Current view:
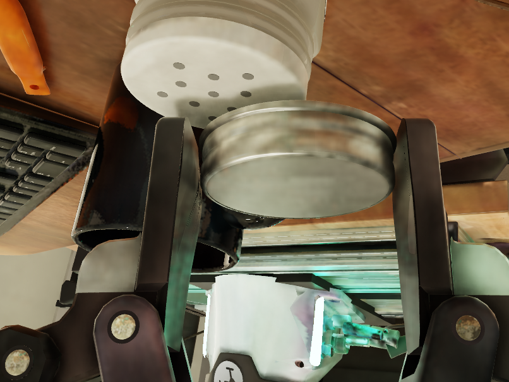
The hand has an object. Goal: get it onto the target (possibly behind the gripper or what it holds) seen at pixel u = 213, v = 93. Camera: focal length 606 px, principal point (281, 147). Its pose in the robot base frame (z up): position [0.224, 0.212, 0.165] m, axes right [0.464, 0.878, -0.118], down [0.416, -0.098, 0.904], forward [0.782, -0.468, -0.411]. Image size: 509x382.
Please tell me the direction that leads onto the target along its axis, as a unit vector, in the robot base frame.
[0.00, 0.00, -1.00]
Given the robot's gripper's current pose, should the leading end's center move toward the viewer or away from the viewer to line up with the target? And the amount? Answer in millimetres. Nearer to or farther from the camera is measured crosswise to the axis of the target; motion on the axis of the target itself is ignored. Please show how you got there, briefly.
Leading end at (297, 145), target at (213, 93)
Gap along the axis ≈ 3.1 mm
Pushed straight on, it lands at (298, 132)
Its miss has a component of 26.2 px away from the viewer
Scale that way ≈ 2.07 px/mm
Offset = 26.2 / 2.07 = 12.7 mm
=> Toward, 12.7 mm
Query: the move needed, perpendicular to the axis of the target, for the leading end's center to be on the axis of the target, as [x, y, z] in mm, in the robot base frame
[-21.6, -9.5, 0.0]
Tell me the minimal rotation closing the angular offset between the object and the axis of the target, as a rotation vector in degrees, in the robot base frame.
[5, -3, 0]
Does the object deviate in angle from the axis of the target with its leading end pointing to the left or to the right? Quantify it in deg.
Left, 6 degrees
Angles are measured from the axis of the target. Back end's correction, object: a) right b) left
b
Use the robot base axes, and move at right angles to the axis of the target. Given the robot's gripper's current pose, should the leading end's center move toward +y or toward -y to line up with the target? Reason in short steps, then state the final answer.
Move to the right ≈ -19.9 mm, along [0.56, 0.83, 0.00]
Move away from the viewer ≈ -12.6 mm, along [0.83, -0.56, 0.00]
y: -19.9 × 0.83 + -12.6 × -0.56 = -9.5 mm
=> -y
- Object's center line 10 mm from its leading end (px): (297, 186)
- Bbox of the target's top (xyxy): [119, 38, 305, 134]
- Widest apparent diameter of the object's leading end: 198 px
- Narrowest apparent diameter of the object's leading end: 81 px
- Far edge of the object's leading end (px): (286, 179)
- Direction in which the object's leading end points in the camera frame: [0.01, -0.91, 0.40]
